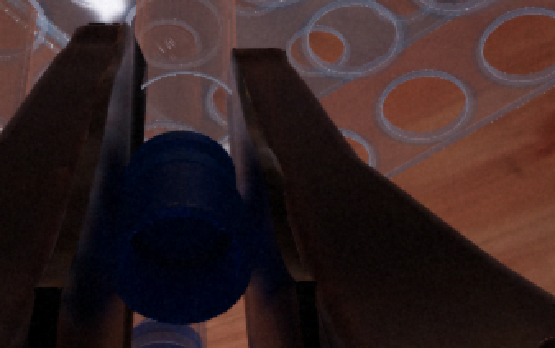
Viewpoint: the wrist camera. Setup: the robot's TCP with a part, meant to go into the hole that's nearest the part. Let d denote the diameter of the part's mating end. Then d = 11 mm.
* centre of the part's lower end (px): [181, 170]
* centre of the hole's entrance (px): [184, 113]
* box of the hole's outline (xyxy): [132, 74, 236, 149]
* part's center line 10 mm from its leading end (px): [180, 226]
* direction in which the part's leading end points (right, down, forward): [-0.03, -0.43, 0.90]
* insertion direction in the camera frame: [-0.01, -0.65, 0.76]
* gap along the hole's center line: 11.6 mm
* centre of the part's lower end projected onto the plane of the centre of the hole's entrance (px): [182, 92]
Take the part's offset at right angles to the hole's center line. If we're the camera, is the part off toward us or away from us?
toward us
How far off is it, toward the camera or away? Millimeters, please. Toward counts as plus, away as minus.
+3.1 mm
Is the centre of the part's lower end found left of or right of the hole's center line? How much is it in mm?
0.2 mm left
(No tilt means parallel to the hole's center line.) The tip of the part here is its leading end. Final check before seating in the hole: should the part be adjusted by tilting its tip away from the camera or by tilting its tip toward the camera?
It should be adjusted by tilting its tip 14° toward the camera.
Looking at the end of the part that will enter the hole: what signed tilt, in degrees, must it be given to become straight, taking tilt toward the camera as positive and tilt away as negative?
14°
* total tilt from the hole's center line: 15°
